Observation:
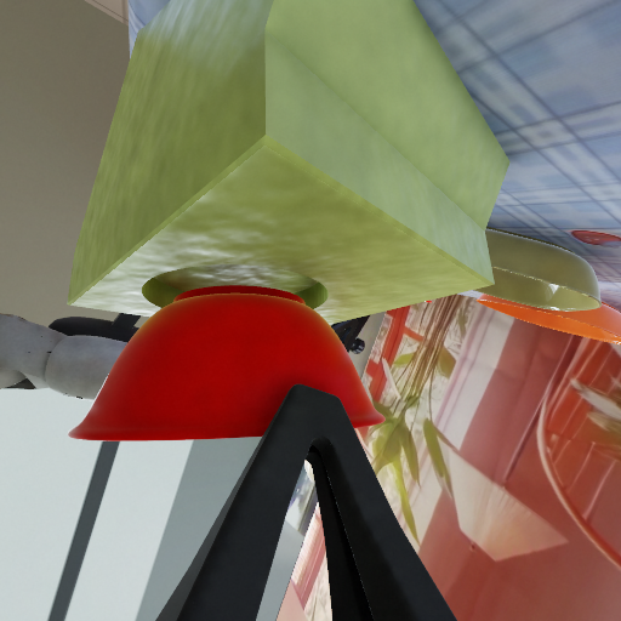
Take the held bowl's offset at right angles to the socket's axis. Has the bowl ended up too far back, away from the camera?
No
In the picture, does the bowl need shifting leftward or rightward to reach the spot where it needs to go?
It needs shifting leftward.
